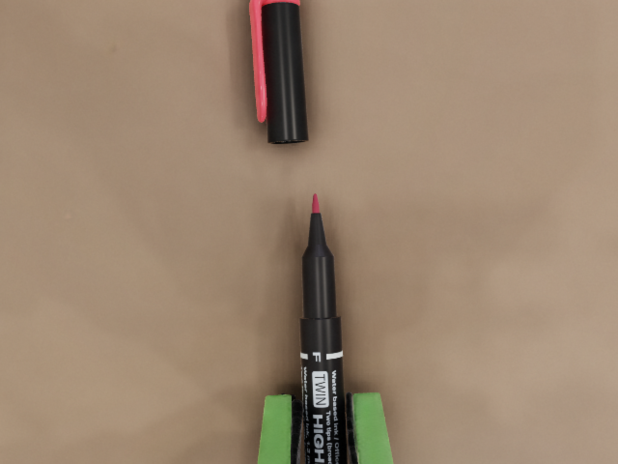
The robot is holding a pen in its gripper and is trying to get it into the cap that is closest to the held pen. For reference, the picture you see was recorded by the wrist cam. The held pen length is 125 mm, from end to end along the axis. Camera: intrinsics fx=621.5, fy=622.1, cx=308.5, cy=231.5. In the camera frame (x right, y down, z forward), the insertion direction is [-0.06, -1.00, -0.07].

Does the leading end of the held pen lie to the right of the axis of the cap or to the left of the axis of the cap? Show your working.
Leading end at [315, 193], cap at [288, 142]
Gap along the axis ≈ 13.6 mm
Pushed straight in, it lands at [311, 140]
Its miss has a component of 23.7 px to the right
Scale that way ≈ 3.88 px/mm
Offset = 23.7 / 3.88 = 6.1 mm
Answer: Right
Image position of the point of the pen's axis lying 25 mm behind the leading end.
[319, 290]
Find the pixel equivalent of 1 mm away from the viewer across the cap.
0.3
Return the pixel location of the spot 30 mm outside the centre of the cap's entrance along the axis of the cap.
[295, 257]
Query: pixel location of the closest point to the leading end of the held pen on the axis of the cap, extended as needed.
[291, 194]
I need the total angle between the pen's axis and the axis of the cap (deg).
6
